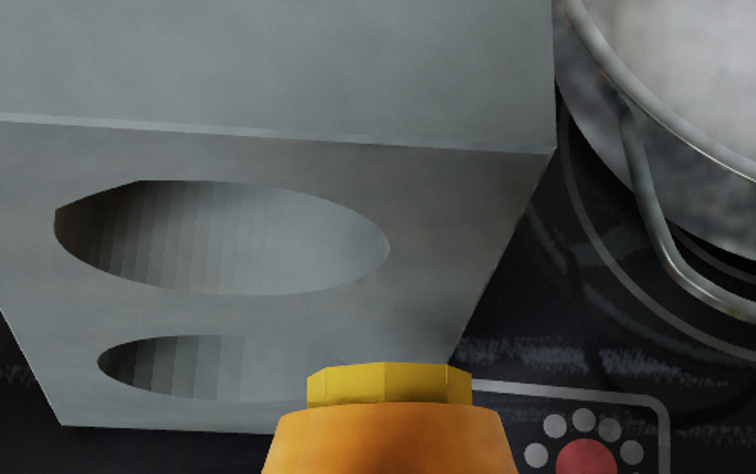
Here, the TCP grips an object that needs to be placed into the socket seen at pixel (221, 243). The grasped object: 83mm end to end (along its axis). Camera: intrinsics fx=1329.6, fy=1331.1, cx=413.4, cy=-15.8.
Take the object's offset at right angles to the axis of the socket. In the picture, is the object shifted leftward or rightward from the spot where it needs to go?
It's shifted rightward.
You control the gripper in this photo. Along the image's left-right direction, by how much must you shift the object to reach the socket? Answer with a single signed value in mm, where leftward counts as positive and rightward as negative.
+20.2 mm
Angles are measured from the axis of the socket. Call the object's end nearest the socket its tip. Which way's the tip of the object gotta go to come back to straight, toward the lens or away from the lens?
Away
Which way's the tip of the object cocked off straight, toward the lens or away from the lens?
Toward
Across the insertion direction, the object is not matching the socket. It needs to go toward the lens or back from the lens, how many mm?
Toward the lens, 5.4 mm.
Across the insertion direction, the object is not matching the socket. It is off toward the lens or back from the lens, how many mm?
Back from the lens, 5.4 mm.
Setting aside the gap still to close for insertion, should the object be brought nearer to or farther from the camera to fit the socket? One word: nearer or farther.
nearer
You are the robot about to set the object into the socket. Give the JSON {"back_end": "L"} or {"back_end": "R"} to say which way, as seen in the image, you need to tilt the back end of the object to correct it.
{"back_end": "L"}
